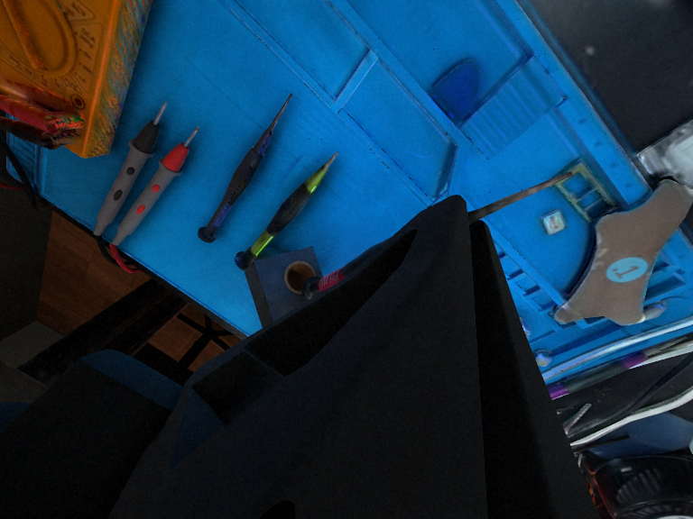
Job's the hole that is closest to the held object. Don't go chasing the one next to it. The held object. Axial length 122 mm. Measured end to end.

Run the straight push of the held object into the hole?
No. Swing the held object's tail end 2° down in the image and 5° closer to the camera, pivoting on its leading end. Shift the held object 9.6 mm up in the image and 1.8 mm closer to the camera. Then guide it straight in.
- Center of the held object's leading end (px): (311, 290)
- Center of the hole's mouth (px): (301, 277)
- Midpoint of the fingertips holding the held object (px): (453, 217)
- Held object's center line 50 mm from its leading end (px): (361, 268)
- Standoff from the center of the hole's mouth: 3.6 mm
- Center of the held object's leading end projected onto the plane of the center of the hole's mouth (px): (309, 291)
